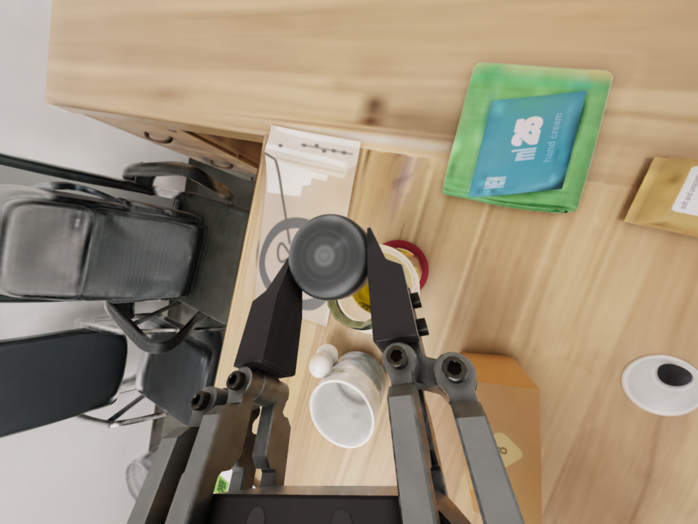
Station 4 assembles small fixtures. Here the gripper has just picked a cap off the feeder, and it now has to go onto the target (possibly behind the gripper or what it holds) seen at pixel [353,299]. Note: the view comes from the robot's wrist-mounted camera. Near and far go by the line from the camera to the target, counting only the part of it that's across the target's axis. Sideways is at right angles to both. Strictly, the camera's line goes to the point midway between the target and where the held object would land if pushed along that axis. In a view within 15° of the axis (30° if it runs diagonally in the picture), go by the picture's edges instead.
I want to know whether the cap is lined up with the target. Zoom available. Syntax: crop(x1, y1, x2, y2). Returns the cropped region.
crop(220, 190, 450, 420)
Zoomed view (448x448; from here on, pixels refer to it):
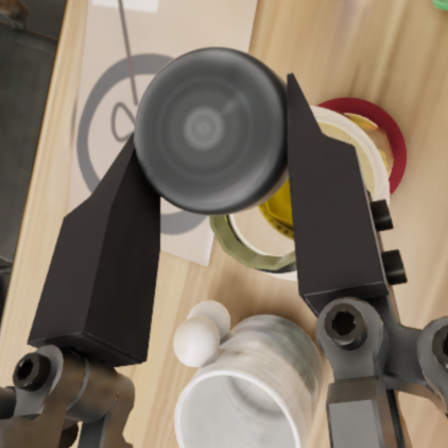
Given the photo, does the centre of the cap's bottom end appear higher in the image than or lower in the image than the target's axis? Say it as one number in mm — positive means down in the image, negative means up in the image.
-24.5
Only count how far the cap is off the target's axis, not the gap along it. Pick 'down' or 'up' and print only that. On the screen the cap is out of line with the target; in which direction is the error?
up
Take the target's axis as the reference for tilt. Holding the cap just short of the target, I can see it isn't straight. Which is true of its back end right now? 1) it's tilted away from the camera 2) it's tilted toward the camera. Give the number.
2
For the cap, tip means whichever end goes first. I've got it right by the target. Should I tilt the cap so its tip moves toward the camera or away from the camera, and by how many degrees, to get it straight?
Tip toward the camera, 4°
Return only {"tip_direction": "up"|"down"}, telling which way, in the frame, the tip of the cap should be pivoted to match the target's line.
{"tip_direction": "up"}
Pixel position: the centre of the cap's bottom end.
(224, 133)
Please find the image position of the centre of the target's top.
(260, 213)
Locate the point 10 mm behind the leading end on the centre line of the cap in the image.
(209, 129)
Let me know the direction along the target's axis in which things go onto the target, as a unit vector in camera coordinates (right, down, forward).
[0.32, -0.04, 0.95]
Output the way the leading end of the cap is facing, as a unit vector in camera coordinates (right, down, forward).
[0.29, 0.08, 0.95]
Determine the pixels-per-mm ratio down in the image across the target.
3.3
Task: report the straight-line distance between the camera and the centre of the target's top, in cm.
13.8 cm
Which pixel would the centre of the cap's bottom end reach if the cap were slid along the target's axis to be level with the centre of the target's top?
(251, 131)
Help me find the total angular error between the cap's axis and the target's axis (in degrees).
7
